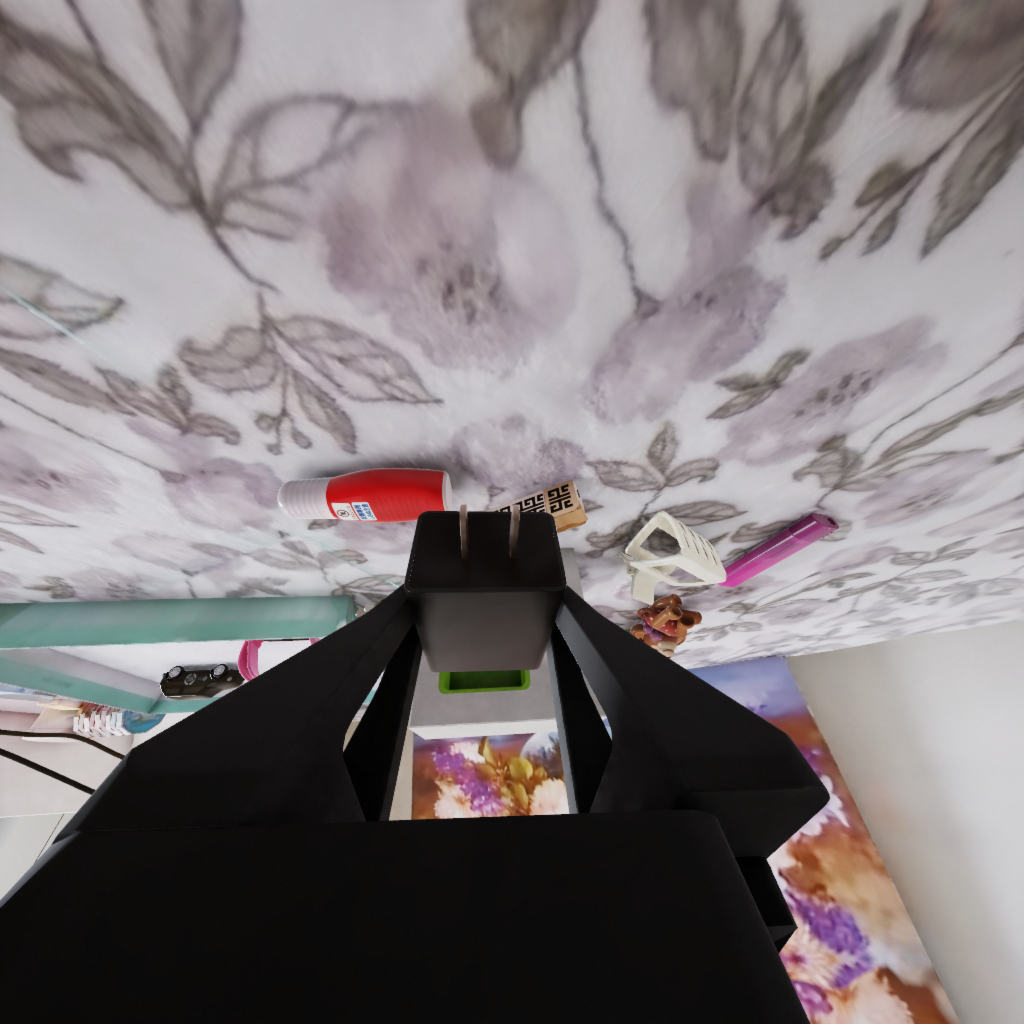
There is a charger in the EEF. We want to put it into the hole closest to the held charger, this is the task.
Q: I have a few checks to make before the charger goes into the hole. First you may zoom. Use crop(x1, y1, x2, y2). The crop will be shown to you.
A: crop(330, 520, 690, 880)
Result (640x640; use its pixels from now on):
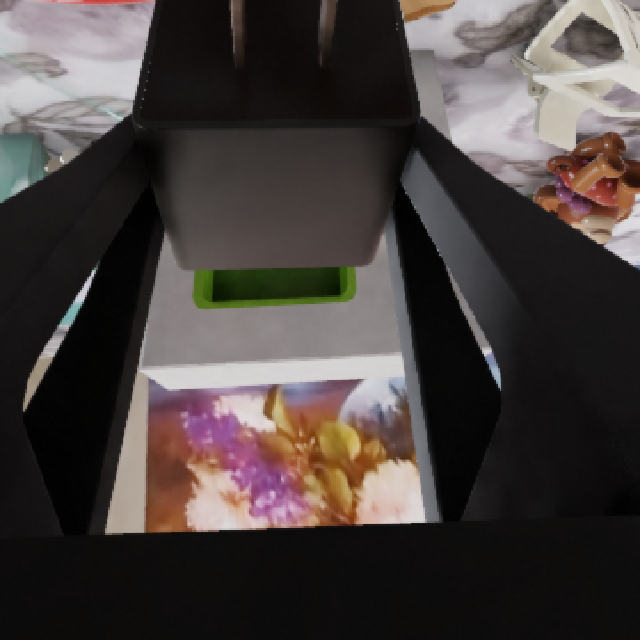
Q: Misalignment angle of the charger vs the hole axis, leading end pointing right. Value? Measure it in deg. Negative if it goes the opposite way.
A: -1
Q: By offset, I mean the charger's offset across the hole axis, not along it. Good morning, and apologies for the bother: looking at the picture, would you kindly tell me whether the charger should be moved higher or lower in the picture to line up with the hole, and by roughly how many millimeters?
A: Higher, by 7.8 mm
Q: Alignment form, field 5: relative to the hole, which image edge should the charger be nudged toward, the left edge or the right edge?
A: Left edge
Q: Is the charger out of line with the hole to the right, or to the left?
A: right
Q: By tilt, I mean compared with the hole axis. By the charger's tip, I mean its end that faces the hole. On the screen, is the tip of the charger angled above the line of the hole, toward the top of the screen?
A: No
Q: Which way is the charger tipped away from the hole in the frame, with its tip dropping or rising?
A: dropping
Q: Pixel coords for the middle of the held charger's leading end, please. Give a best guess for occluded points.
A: (276, 201)
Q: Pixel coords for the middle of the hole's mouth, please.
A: (275, 244)
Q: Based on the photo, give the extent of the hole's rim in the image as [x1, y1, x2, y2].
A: [200, 192, 348, 302]
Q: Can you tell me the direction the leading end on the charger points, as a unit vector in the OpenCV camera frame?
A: [-0.06, 0.71, 0.70]
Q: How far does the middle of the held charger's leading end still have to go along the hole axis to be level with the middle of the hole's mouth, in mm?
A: 59.2 mm
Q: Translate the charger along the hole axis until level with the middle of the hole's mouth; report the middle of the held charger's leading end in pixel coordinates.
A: (280, 272)
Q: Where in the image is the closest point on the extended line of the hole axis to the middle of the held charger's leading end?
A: (270, 166)
